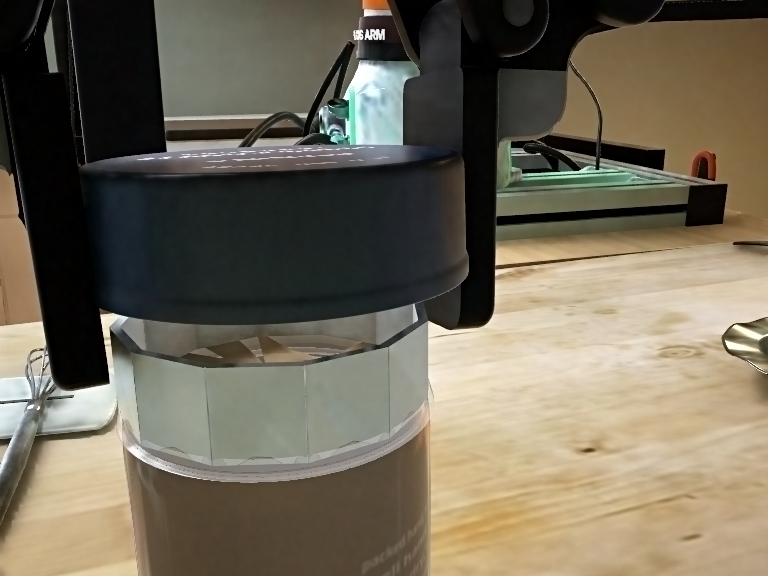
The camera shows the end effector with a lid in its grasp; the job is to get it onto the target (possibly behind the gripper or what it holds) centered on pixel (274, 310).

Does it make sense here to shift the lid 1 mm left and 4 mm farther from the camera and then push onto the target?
Yes. It's already straight, so go ahead.
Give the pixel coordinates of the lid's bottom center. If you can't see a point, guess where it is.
[281, 273]
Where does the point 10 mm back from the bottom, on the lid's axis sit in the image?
[277, 201]
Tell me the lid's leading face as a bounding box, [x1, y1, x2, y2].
[84, 240, 468, 326]
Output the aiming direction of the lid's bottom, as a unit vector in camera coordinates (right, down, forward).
[0.03, 0.97, 0.24]
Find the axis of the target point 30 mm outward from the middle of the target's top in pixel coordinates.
[263, 100]
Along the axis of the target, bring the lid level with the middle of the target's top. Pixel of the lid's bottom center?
[284, 319]
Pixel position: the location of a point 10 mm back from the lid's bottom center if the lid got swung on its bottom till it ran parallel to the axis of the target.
[278, 201]
